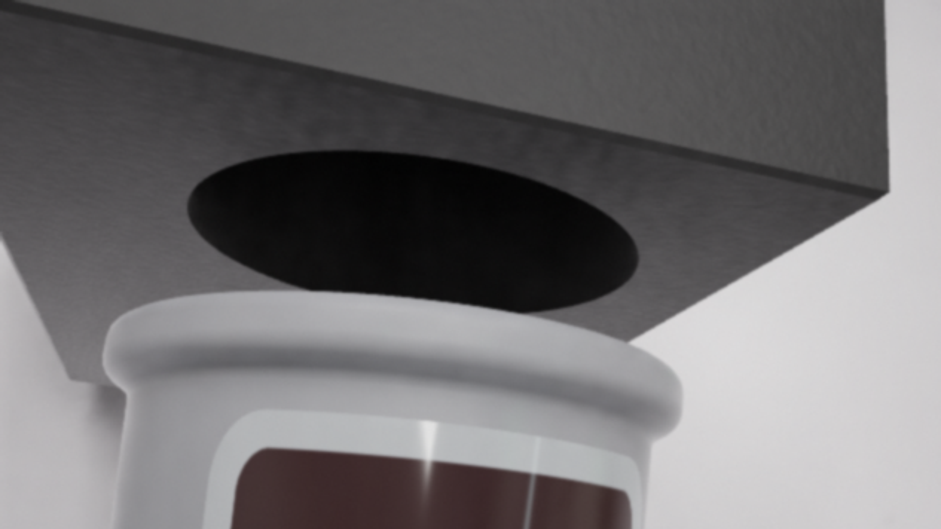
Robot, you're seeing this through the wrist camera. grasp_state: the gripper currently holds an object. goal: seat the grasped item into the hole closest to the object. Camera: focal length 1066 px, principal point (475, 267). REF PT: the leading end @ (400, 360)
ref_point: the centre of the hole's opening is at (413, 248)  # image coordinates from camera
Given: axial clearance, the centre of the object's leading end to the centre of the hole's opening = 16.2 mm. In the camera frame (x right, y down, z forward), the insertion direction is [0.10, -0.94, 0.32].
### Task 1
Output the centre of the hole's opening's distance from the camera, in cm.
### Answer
10.8 cm
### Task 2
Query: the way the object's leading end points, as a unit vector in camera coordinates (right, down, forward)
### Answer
[0.09, -0.96, 0.27]
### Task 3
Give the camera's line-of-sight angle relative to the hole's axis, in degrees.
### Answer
71
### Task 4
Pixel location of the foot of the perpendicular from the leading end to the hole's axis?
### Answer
(393, 405)
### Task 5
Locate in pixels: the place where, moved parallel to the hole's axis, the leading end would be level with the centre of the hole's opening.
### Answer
(423, 175)
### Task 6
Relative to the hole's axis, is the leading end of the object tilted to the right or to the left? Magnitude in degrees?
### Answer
1° left
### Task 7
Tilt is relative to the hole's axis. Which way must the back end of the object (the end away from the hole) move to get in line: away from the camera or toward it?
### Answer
Toward it
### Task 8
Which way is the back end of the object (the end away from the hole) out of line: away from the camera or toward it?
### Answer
Away from the camera
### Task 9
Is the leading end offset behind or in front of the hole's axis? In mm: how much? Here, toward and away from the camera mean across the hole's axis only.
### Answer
19 mm in front
